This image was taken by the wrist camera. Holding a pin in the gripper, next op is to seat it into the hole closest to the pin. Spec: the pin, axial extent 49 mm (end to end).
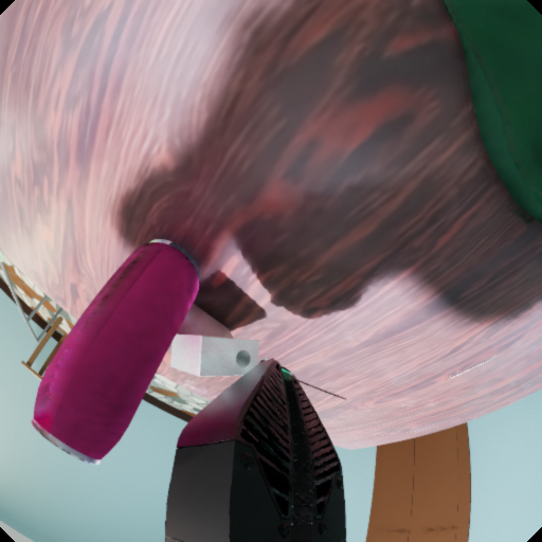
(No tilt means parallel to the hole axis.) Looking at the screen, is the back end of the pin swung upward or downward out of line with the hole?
downward
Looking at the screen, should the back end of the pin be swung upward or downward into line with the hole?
upward
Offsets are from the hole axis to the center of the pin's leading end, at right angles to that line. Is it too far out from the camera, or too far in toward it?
Too far out from the camera, 5 mm.
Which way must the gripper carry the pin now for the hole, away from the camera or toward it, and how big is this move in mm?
Toward the camera, 5 mm.
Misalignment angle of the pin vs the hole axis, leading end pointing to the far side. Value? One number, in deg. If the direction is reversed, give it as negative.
6
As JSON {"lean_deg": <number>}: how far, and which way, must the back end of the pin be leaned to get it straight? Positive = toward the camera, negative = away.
{"lean_deg": -6}
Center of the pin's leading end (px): (263, 365)
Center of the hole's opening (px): (243, 358)
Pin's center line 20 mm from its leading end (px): (290, 377)
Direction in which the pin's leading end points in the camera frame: [-0.58, 0.03, 0.81]
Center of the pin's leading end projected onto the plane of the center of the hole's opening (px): (250, 363)
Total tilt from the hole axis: 13 deg
